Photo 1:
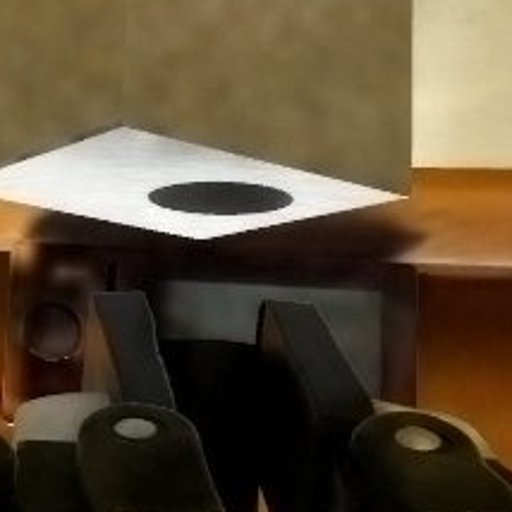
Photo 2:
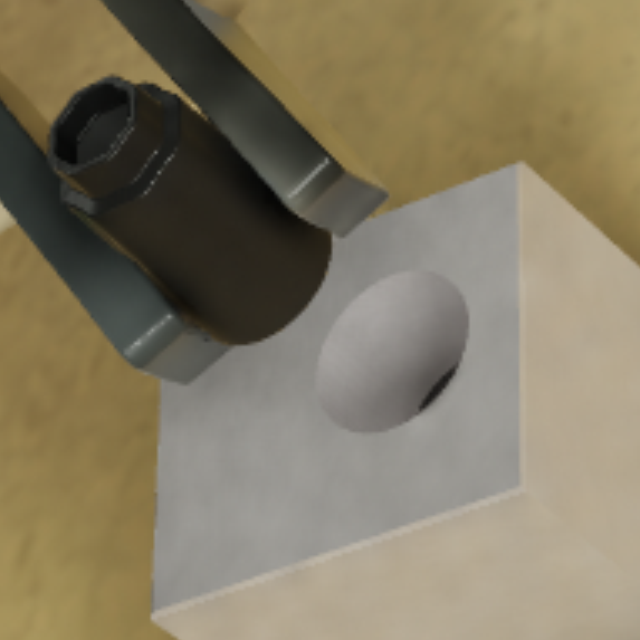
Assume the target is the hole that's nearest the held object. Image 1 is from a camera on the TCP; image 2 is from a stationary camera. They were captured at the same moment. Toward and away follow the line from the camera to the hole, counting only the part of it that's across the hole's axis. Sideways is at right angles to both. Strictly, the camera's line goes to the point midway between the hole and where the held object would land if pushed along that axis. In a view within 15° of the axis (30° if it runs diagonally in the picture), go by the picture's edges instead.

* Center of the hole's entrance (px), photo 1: (219, 199)
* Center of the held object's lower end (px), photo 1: (198, 349)
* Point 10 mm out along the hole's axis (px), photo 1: (217, 271)
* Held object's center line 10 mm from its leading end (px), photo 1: (197, 424)
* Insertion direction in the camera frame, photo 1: [0.07, -0.98, 0.18]
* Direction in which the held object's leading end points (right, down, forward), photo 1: [0.05, -0.97, 0.23]
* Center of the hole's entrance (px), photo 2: (391, 351)
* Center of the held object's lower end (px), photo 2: (265, 275)
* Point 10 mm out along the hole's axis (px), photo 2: (337, 307)
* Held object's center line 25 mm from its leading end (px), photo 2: (117, 146)
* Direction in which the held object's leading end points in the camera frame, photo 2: [0.56, 0.50, 0.66]
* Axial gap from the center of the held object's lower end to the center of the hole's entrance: 20.5 mm
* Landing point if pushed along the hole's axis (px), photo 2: (378, 366)
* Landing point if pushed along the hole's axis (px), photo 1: (203, 198)

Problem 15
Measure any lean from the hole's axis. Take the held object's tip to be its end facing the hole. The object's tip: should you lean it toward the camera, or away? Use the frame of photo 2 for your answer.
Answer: away
